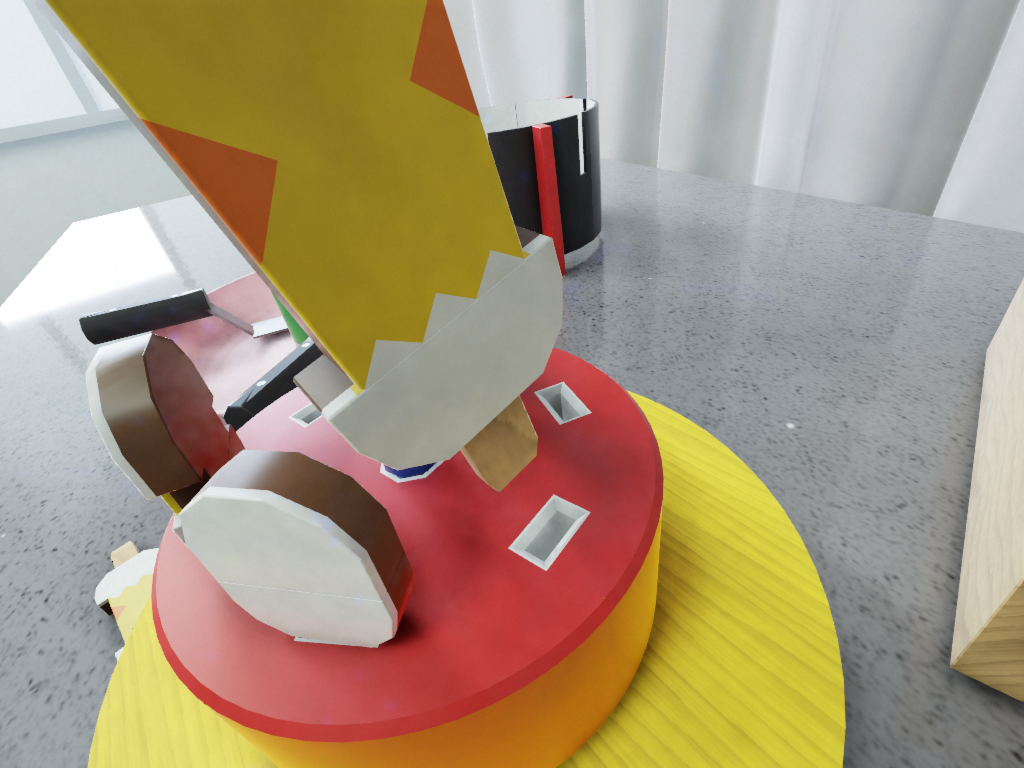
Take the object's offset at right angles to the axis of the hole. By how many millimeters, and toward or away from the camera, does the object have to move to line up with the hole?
7.4 mm away from the camera.
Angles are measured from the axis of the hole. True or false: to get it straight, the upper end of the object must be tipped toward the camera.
False
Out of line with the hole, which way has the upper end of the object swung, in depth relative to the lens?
Toward the lens
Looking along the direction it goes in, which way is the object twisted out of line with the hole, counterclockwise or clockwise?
It's twisted 12.4° clockwise out of line.
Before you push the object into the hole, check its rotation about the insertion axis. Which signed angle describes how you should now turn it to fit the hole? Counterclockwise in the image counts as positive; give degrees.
+12.4°
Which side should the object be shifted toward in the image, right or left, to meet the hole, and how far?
Right, 3.8 mm
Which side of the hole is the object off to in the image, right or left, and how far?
Left, 3.8 mm
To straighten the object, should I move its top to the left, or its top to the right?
Top to the right
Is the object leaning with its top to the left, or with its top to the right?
Top to the left
